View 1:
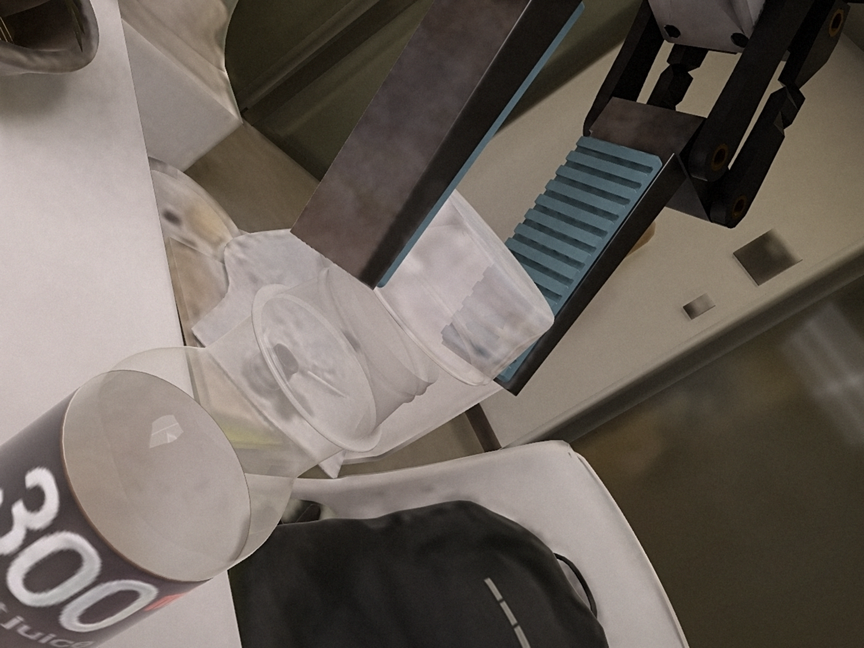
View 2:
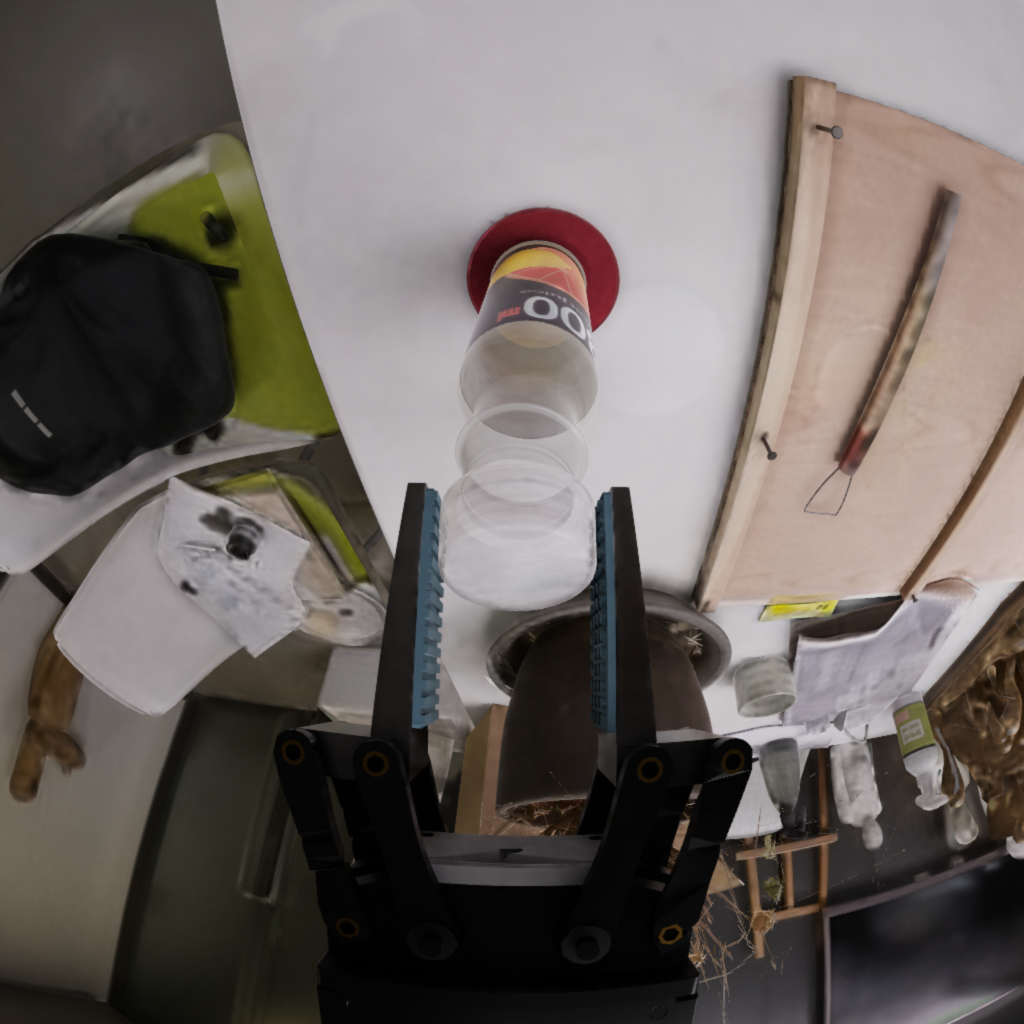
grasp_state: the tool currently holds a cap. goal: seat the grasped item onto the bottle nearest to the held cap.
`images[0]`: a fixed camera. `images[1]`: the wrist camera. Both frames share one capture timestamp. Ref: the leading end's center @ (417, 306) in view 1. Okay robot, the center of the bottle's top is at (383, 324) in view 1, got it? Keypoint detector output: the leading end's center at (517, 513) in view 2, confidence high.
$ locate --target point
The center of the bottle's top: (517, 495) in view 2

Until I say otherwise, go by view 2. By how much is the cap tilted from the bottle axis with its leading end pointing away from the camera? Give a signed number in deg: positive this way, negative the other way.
-4.2
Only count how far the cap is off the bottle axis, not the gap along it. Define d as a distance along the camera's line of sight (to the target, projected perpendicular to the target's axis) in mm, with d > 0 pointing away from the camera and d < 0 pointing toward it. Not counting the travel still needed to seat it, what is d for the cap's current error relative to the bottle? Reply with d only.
-1.6
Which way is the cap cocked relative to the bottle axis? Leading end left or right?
Left
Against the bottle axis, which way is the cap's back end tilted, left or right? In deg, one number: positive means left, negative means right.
-4.2
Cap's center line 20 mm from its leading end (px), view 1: (493, 243)
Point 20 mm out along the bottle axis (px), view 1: (461, 272)
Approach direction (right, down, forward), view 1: [-0.81, 0.53, 0.23]
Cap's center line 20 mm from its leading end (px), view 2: (517, 574)
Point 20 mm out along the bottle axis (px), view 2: (512, 547)
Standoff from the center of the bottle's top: 8.8 mm
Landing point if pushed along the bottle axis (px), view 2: (519, 491)
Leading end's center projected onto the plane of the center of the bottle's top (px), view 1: (383, 329)
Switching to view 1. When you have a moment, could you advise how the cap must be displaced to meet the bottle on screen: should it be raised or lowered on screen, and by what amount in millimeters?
Raised, 0.8 mm
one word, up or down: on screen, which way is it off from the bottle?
down
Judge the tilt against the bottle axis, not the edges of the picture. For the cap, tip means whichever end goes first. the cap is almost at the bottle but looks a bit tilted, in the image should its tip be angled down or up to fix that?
its tip should be angled up.
